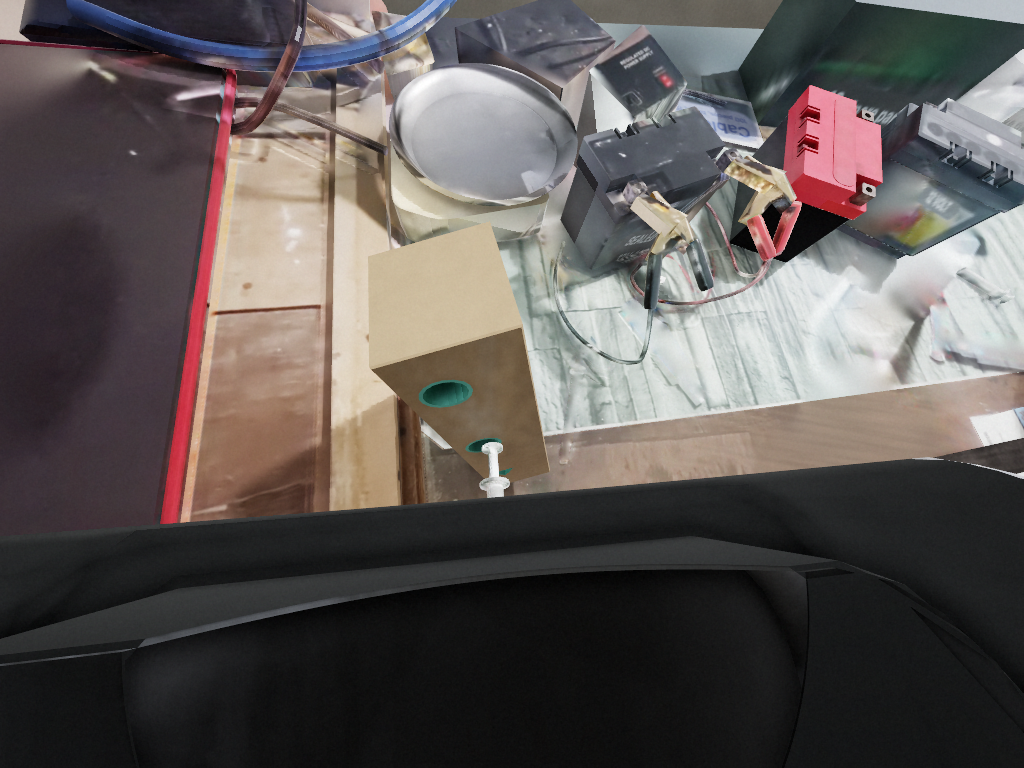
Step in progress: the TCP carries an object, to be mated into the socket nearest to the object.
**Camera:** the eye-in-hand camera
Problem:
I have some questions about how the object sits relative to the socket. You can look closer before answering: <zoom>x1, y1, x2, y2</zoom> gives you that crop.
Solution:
<zoom>440, 410, 540, 510</zoom>
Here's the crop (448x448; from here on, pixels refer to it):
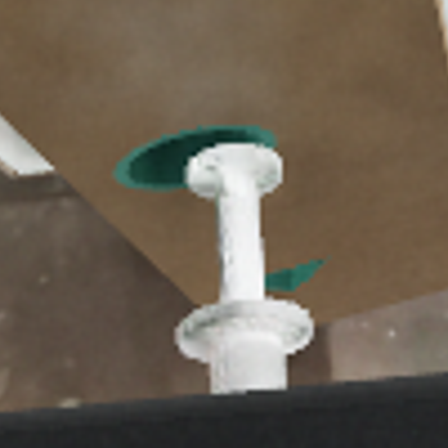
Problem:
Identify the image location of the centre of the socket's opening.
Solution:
(196, 158)
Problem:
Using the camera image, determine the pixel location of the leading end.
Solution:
(234, 166)
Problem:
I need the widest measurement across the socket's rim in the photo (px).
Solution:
139
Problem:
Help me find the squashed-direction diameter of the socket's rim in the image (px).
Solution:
48
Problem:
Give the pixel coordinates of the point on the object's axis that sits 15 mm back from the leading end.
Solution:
(242, 303)
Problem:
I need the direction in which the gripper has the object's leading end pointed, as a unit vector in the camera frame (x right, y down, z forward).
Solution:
[-0.09, -0.78, 0.61]
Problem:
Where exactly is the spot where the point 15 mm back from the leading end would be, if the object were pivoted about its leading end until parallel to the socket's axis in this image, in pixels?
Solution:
(263, 306)
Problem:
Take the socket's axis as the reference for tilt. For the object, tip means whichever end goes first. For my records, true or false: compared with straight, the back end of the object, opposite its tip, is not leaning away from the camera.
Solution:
True
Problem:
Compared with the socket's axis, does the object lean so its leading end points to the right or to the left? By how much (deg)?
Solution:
7.5 degrees right
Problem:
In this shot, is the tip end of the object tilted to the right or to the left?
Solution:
It's tilted to the right.
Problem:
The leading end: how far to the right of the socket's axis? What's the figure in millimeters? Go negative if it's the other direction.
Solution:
+3.8
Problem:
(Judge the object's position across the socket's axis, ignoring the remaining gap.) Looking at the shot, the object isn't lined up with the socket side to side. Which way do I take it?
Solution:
Left
